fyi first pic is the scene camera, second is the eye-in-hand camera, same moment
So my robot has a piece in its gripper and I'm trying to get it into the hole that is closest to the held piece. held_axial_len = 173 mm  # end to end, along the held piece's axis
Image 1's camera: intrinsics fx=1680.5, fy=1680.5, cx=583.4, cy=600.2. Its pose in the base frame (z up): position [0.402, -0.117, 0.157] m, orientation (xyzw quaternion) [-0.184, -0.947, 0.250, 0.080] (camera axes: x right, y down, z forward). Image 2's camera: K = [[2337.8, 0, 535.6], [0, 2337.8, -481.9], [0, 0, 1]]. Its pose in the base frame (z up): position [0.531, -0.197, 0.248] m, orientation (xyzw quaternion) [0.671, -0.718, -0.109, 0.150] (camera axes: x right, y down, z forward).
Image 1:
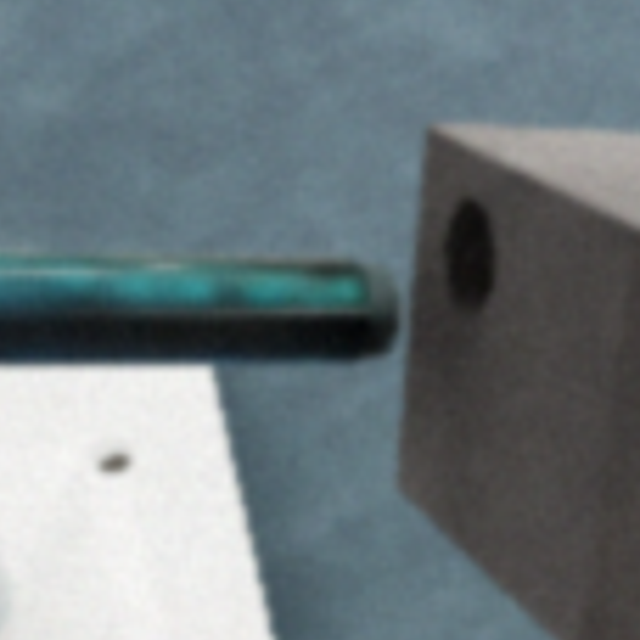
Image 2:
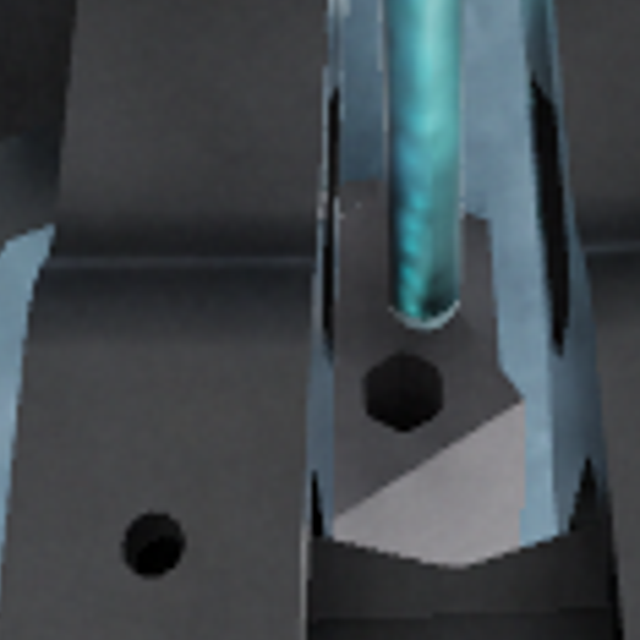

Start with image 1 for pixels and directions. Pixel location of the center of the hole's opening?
(469, 259)
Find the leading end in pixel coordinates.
(388, 311)
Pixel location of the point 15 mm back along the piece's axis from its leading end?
(177, 309)
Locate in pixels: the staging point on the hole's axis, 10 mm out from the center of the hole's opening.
(328, 258)
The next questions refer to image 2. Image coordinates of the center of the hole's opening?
(403, 391)
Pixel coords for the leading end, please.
(424, 302)
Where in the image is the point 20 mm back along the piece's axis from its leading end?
(423, 182)
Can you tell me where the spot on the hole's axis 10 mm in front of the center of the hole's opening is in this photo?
(402, 332)
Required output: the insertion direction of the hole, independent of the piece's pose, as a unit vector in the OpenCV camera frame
[-0.03, 0.78, 0.63]
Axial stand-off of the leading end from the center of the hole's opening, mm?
3 mm
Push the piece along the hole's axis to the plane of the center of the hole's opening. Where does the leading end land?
(424, 320)
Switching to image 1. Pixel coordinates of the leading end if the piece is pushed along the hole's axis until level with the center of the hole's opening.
(429, 310)
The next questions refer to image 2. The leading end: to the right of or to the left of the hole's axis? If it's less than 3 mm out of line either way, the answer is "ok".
ok
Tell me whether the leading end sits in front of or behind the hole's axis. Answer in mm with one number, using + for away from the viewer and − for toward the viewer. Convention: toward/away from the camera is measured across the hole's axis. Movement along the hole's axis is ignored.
7
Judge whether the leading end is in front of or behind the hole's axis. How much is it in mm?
behind, 7 mm
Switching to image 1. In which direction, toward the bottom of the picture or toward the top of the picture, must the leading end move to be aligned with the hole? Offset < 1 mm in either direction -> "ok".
up
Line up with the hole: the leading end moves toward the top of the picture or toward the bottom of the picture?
up
